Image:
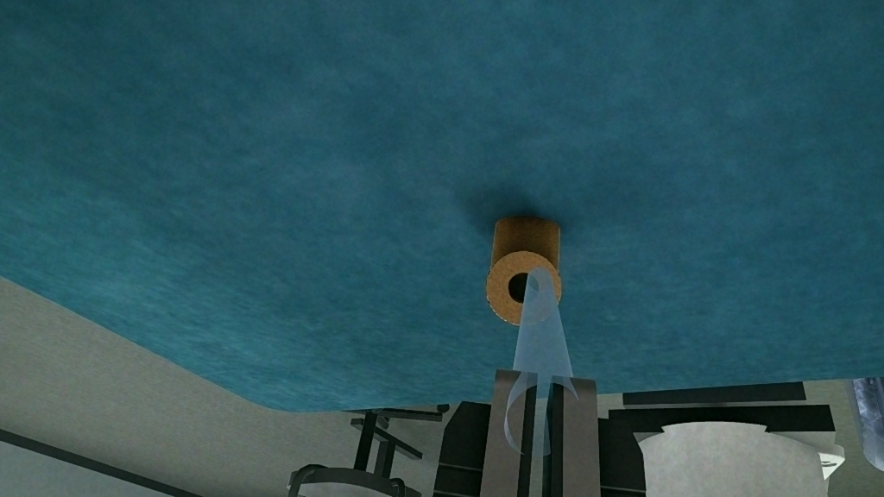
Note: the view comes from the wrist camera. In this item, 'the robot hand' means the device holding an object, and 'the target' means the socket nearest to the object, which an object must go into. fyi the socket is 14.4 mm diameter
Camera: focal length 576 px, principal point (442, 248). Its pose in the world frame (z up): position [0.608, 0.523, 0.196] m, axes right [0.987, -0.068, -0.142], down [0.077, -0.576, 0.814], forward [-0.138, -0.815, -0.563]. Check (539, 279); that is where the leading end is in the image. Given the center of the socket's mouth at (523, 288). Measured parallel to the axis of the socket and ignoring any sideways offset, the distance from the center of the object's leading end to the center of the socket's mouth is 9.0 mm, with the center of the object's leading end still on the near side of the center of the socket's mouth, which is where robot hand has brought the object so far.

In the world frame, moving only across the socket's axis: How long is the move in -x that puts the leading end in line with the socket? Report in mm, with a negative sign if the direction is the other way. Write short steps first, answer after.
Move right ≈ -7.2 mm, along [1.00, 0.04, -0.06]
Move down in the image ≈ 4.7 mm, along [0.08, -0.57, 0.82]
x: -7.2 × 1.0 + 4.7 × 0.08 = -6.8 mm
=> +6.8
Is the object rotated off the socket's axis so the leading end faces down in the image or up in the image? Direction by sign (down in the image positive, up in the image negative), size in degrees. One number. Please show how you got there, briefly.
Leading end at (539, 279)
50 mm back along its center line: (539, 294)
If it were straight, that would be at (543, 285)
The difference has a component of 9.3 px down in the image
At about 2.73 px/mm, that's 9.3 / 2.73 = 3.4 mm
Its rear end leans asin(3.4 / 50) = 4° that way, so its leading end points up in the image
=> -4
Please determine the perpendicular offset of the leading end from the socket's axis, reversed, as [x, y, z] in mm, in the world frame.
[-6.8, -3.0, 4.3]
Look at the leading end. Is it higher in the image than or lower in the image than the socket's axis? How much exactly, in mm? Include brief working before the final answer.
Leading end at (539, 279), socket at (523, 288)
Gap along the axis ≈ 9.0 mm
Pushed straight in, it lands at (538, 278)
Its miss has a component of 10.0 px up in the image
Scale that way ≈ 2.14 px/mm
Offset = 10.0 / 2.14 = 4.7 mm
=> Higher, 4.7 mm
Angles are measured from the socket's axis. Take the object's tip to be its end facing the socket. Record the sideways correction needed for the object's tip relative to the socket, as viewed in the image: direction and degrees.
Left, 2°
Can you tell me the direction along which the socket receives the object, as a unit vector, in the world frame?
[0.00, -0.82, -0.57]
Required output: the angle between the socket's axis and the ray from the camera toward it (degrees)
3°
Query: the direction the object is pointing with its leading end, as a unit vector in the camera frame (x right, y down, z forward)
[0.16, -0.06, 0.98]
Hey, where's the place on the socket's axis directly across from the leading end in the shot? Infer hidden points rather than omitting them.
(523, 289)
